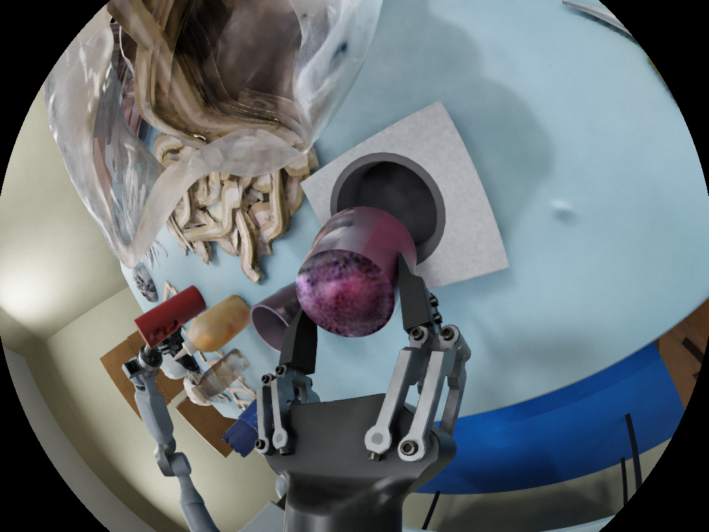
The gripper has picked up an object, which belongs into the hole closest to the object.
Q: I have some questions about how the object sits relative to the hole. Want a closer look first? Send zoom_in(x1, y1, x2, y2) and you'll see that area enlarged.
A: zoom_in(210, 110, 500, 400)
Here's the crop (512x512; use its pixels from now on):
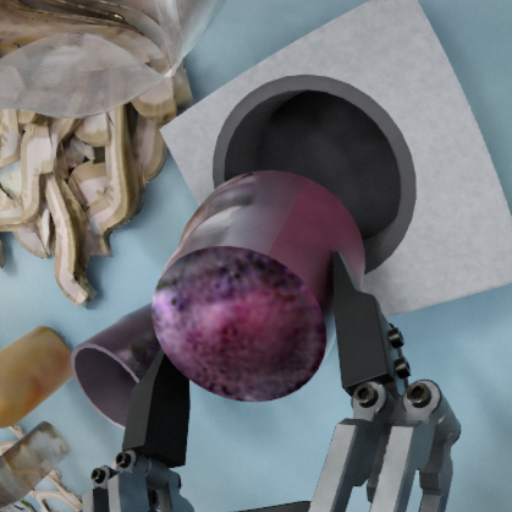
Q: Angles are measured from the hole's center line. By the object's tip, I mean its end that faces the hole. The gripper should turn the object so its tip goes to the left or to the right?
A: So the tip goes to the right.
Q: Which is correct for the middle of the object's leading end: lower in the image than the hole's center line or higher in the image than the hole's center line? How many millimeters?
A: lower, 33 mm
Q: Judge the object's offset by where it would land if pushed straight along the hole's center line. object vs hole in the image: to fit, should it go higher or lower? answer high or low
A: high
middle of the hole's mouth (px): [306, 184]
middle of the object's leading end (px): [273, 260]
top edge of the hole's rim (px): [309, 89]
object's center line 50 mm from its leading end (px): [243, 315]
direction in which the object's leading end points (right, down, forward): [0.25, -0.42, 0.87]
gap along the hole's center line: 16 mm
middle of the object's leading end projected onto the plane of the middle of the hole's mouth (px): [286, 247]
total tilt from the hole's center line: 12 degrees
